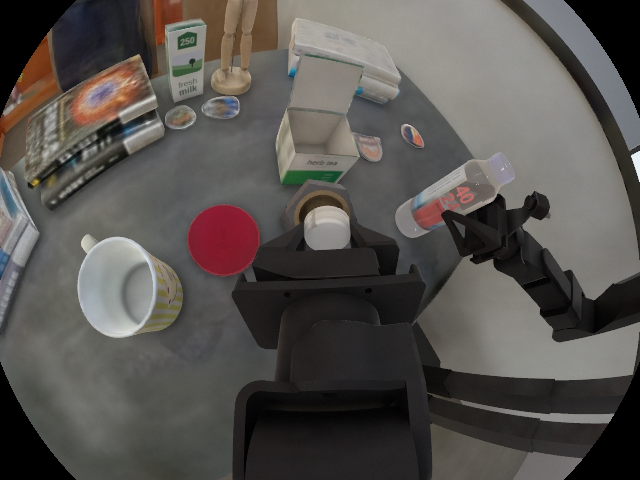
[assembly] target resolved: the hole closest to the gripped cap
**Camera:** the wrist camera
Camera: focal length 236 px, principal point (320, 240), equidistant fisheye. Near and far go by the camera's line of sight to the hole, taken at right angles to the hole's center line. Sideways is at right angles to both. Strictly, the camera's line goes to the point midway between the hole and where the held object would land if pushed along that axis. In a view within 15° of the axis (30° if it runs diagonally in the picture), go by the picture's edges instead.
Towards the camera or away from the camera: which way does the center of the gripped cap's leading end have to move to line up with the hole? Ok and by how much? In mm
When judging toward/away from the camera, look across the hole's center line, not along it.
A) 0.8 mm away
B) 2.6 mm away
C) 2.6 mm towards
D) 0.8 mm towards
C
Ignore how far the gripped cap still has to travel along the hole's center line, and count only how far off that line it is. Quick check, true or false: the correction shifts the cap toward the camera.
True
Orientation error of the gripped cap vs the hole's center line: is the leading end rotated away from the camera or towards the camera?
towards
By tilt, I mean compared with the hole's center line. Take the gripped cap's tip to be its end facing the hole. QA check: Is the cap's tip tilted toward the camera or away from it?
The tip is tilted 20.8° toward the camera.
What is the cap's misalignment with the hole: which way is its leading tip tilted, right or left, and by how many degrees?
Right, 12.7 degrees
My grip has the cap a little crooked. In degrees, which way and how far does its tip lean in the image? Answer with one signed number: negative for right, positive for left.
-12.7°
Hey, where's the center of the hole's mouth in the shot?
(322, 218)
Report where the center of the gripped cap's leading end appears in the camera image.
(327, 223)
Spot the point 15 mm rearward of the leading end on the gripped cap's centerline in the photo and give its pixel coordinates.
(327, 234)
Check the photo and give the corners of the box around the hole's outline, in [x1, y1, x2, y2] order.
[298, 194, 345, 240]
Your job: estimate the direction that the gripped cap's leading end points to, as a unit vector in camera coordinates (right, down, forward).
[0.00, -0.71, 0.70]
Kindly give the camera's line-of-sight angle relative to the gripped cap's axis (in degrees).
41.3
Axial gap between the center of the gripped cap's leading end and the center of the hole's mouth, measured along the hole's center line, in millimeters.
Unclear at this size: probably 0 to 24 mm. A closer look would settle it.
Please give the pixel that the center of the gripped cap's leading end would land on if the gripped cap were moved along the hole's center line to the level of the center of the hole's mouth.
(325, 219)
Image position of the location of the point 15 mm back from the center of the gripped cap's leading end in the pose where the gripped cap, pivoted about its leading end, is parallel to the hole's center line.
(329, 228)
